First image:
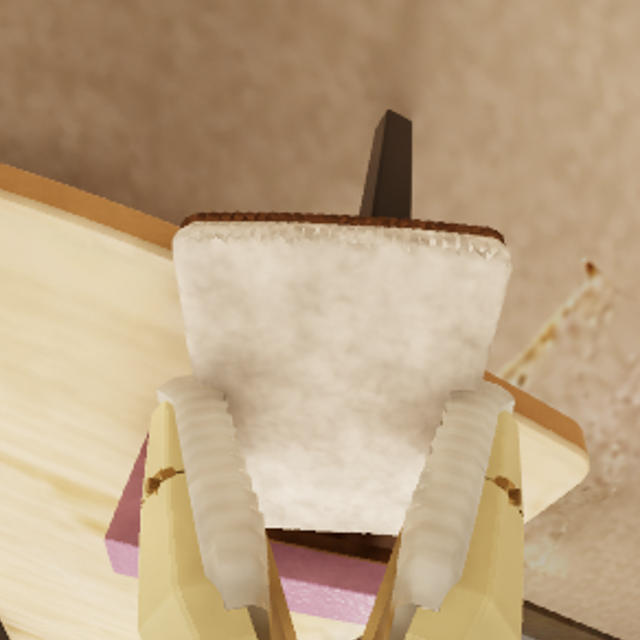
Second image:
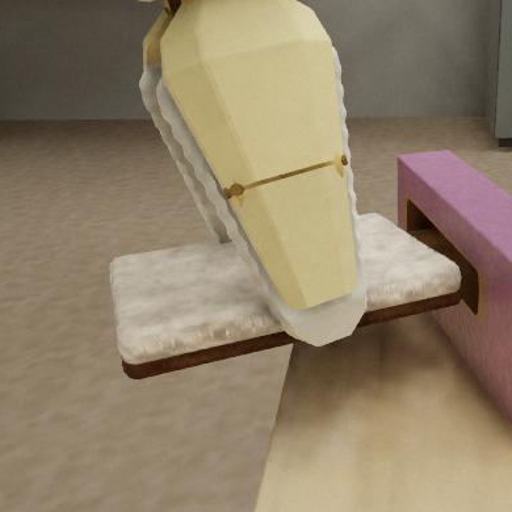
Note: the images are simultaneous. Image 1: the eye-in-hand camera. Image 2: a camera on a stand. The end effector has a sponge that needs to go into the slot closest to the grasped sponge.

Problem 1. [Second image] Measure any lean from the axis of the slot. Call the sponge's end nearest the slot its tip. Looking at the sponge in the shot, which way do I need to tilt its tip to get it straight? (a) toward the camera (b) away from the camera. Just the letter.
a
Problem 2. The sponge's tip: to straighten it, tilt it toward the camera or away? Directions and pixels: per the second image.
Toward, by 6.8°.
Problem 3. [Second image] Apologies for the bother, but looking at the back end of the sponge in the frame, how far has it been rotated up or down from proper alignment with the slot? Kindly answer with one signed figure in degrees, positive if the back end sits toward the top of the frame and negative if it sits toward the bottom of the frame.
-3.0°
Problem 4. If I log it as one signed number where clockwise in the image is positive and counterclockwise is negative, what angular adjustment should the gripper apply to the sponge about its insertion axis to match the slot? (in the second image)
5.7°
